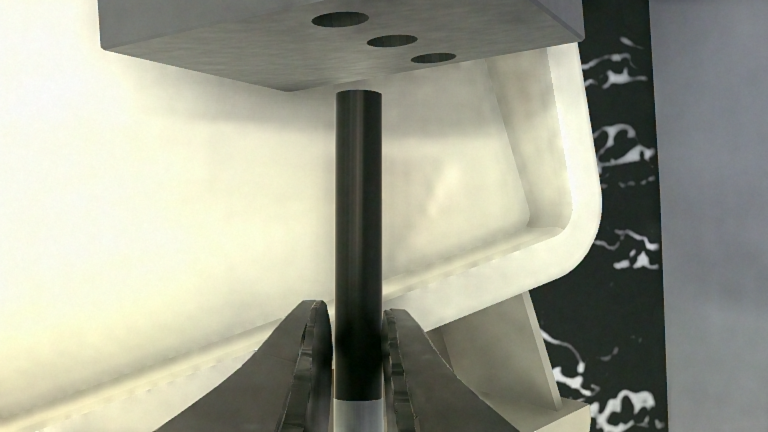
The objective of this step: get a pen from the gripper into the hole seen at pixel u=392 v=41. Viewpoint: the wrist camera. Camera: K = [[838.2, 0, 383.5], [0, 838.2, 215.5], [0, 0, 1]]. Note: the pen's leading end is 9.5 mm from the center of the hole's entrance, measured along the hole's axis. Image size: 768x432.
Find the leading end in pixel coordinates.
(358, 94)
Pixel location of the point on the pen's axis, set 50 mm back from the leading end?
(358, 359)
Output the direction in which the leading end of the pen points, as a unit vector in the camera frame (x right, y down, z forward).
[0.00, -1.00, 0.07]
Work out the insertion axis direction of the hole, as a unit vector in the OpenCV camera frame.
[-0.08, -1.00, 0.03]
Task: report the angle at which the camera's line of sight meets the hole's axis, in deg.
77°
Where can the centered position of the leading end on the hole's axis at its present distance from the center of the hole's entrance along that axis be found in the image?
(395, 90)
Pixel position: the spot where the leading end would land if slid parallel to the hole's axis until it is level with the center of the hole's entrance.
(354, 45)
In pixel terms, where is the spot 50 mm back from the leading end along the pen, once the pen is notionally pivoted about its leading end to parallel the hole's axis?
(378, 357)
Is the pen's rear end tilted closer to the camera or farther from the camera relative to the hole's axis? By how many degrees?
closer, 2°
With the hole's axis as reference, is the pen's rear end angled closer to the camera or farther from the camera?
closer
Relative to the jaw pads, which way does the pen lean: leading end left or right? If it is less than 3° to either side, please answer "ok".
ok
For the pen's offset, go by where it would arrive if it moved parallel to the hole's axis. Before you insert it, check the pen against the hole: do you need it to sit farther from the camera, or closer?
Closer
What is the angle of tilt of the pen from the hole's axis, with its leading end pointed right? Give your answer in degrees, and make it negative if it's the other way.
4
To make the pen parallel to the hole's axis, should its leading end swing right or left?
left
